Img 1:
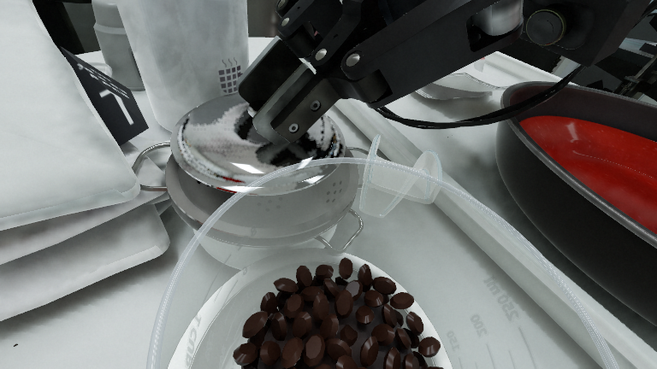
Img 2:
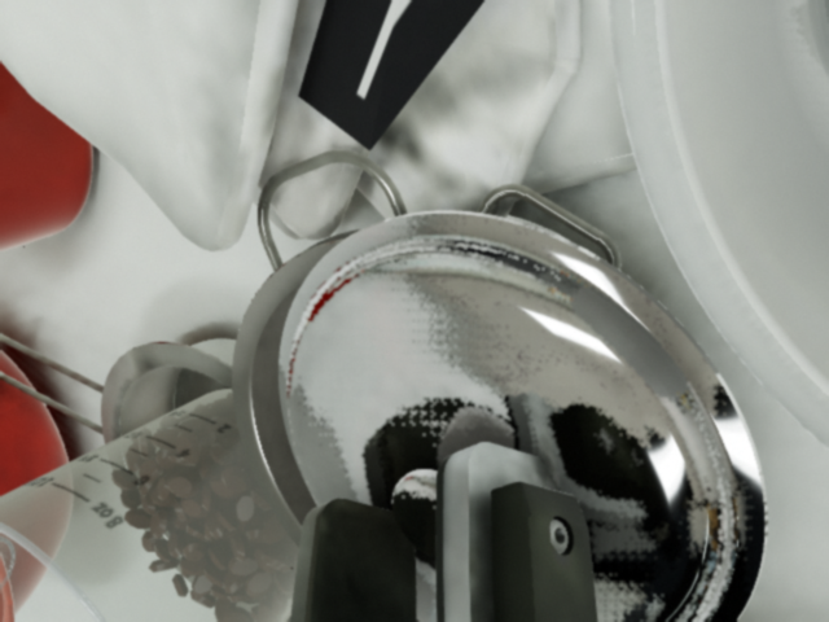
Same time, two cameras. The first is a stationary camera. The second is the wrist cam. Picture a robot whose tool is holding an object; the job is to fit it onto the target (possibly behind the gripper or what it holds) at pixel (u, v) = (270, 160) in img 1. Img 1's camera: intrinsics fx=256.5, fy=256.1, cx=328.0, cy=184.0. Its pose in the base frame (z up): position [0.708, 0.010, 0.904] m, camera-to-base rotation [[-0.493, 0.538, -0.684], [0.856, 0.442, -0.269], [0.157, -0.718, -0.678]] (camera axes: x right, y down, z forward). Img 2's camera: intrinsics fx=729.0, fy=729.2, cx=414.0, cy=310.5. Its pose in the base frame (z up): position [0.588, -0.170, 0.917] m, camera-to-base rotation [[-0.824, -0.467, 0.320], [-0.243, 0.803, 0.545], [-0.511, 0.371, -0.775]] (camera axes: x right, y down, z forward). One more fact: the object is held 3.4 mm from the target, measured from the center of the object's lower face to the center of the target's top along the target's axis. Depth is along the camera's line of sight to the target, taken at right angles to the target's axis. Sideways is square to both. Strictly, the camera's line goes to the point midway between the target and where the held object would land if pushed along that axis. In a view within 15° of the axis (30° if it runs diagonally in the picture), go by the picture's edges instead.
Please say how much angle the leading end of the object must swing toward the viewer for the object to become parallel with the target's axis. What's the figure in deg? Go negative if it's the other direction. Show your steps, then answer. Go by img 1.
If it were straight, the object would be seen about 56° from end-on
It's seen about 55° from end-on
Its rear end leans 56 - 55 = 1° toward the viewer, so its leading end points away from the viewer
So: 1

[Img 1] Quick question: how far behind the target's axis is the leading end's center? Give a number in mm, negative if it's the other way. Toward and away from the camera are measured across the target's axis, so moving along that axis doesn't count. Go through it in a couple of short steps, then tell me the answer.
Img 1: leading end at [264, 135], target at [270, 160]
Img 2: leading end at [481, 463], target at [413, 470]
Let g be the gap along the axis, d the offset away from img 1's camera, and s the offset to the right in img 1
s ≈ -3.1 mm
In img 1 it looks 14.9 mm out along the axis: 0.78 g + 0.63 d + 0.01 s = 14.9
In img 2 it looks -9.7 mm out along the axis: 0.74 g - 0.57 d + 0.37 s = -9.7
Solving: g = 3.4 mm, d = 19.5 mm
So: 19.5
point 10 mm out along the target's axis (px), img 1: [270, 145]
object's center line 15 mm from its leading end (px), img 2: [440, 510]
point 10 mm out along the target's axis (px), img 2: [387, 498]
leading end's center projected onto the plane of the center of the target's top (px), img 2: [489, 454]
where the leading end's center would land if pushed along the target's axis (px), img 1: [264, 139]
